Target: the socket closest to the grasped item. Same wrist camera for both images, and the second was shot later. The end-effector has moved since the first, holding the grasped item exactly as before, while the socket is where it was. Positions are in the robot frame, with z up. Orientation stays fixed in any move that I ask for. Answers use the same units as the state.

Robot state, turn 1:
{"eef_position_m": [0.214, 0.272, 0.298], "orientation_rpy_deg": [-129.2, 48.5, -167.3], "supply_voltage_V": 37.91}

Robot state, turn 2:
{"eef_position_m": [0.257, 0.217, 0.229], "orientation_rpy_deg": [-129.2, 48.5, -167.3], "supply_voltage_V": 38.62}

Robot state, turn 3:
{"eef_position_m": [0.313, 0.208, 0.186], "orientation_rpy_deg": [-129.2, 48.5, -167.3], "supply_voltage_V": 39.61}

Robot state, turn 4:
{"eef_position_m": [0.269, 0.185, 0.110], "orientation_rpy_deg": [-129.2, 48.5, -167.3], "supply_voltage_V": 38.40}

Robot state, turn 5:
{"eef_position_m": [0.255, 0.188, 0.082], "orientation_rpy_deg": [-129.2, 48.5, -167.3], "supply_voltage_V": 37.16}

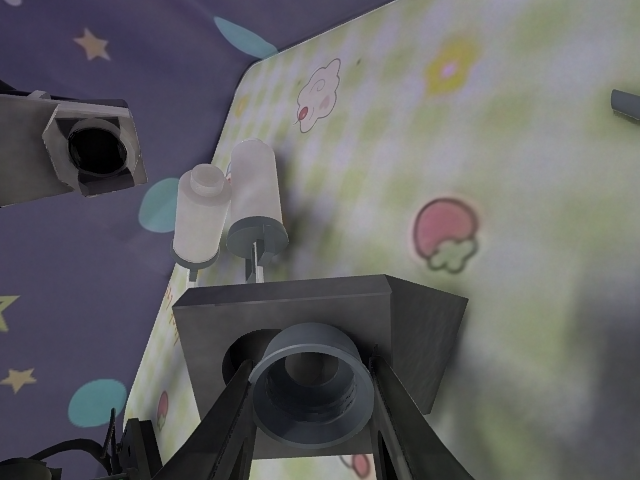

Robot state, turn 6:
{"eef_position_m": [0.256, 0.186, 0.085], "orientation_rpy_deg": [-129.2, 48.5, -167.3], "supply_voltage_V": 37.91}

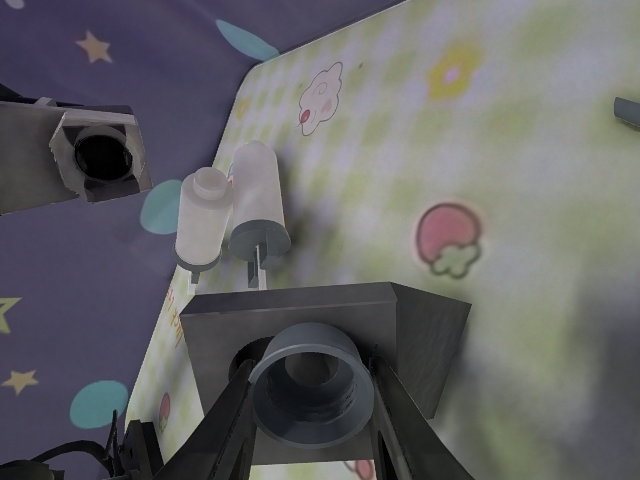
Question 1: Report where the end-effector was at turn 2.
[0.257, 0.217, 0.229]
